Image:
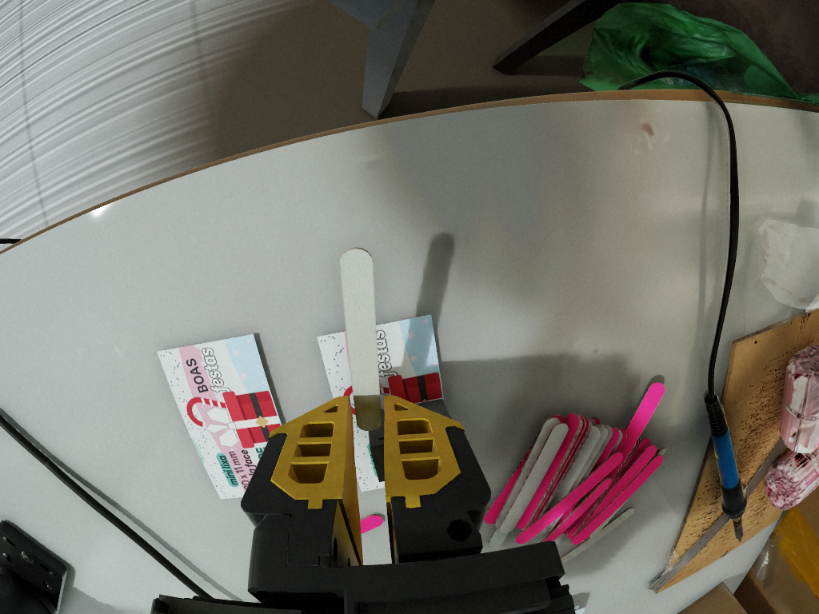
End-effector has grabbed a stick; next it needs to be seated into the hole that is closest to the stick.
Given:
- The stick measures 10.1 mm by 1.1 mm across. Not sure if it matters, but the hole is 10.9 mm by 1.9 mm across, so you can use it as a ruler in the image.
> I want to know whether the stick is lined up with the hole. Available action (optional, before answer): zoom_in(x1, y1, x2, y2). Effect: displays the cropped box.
zoom_in(310, 340, 420, 450)
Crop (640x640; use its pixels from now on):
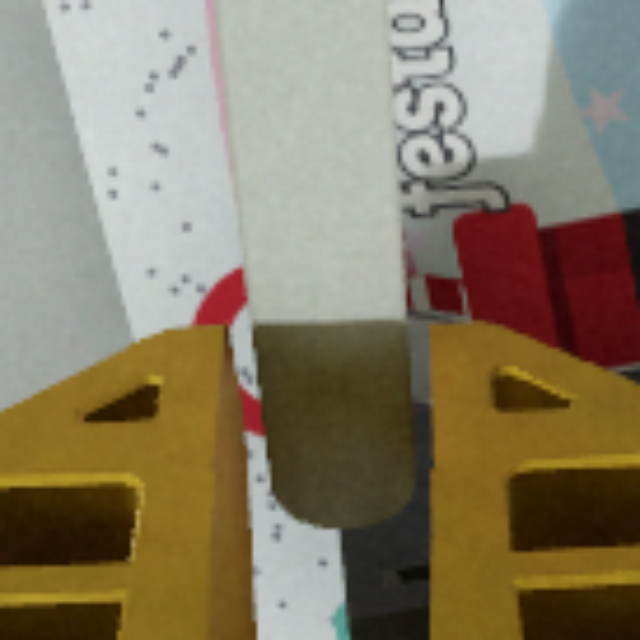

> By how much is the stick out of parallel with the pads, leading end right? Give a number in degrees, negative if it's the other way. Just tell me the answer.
0

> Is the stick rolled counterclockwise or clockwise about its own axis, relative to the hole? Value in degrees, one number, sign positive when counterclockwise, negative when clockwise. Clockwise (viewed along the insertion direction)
-2

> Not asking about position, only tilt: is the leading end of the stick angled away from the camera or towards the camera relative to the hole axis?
Away

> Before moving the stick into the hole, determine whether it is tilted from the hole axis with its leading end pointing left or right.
Left

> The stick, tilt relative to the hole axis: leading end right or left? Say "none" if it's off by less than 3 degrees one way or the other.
Left

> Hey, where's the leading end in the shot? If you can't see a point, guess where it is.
[348, 524]

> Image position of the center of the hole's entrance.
[472, 562]

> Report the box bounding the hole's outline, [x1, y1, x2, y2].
[396, 540, 548, 584]

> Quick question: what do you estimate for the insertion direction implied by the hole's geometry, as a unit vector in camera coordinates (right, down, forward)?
[0.16, 0.94, 0.31]

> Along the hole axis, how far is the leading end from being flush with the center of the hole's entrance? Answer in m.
0.0054 m

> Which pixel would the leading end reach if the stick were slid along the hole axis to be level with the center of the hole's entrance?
[363, 584]

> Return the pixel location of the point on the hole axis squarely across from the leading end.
[458, 502]
